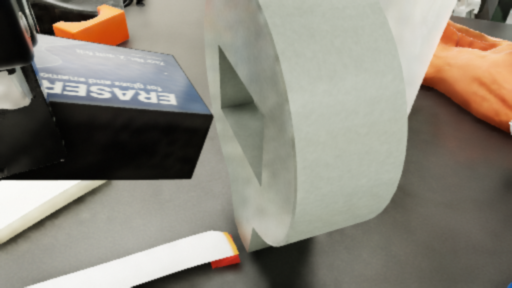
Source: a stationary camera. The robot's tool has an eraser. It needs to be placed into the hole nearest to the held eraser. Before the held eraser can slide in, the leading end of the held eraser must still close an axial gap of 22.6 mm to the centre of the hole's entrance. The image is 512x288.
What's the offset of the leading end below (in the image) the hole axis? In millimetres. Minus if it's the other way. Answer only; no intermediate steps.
-4
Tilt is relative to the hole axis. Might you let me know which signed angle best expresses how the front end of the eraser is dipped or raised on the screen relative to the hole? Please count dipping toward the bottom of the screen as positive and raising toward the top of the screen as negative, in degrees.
+14°
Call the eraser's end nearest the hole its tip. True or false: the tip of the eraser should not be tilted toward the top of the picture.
False
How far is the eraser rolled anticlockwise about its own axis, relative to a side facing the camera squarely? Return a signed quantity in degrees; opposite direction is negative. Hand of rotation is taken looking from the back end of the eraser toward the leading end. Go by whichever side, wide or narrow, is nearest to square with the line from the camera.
-30
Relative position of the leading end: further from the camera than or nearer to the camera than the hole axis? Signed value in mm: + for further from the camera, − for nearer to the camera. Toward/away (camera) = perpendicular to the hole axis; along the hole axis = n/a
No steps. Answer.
5
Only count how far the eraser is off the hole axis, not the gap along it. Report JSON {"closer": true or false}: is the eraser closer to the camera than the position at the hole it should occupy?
{"closer": false}
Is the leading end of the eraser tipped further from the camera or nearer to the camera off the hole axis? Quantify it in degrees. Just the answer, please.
17 degrees further
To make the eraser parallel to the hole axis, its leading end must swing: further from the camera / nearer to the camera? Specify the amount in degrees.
17 degrees nearer
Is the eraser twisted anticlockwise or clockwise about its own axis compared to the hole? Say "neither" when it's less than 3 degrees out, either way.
neither
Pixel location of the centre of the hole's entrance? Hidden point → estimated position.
[238, 111]
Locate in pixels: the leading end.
[182, 112]
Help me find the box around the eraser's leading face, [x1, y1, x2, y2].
[157, 53, 215, 180]
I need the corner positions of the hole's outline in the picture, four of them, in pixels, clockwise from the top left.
[217, 42], [264, 116], [261, 188], [221, 108]
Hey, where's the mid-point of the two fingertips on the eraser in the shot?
[32, 121]
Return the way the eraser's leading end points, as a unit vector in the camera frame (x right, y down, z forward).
[0.83, 0.04, 0.55]
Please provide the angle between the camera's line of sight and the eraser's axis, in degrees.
67
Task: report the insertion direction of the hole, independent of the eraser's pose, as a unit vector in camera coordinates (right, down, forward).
[0.94, -0.21, 0.27]
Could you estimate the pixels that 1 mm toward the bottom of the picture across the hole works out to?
2.4
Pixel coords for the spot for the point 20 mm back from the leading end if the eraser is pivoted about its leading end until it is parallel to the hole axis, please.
[133, 122]
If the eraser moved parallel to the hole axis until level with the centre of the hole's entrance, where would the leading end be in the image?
[233, 103]
